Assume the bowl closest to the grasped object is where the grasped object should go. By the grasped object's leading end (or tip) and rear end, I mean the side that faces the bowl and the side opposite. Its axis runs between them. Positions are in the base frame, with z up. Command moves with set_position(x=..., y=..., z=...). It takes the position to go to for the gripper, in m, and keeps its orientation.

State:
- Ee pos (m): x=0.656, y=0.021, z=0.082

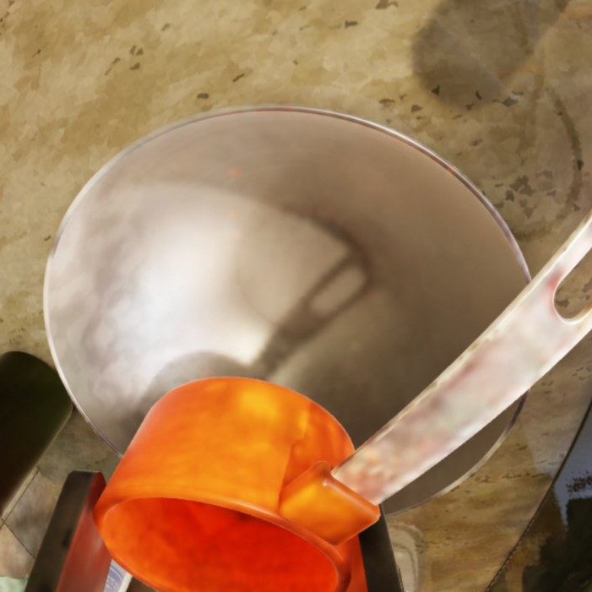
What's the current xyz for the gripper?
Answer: x=0.656, y=0.021, z=0.082
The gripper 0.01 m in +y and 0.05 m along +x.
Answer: set_position(x=0.706, y=0.031, z=0.082)
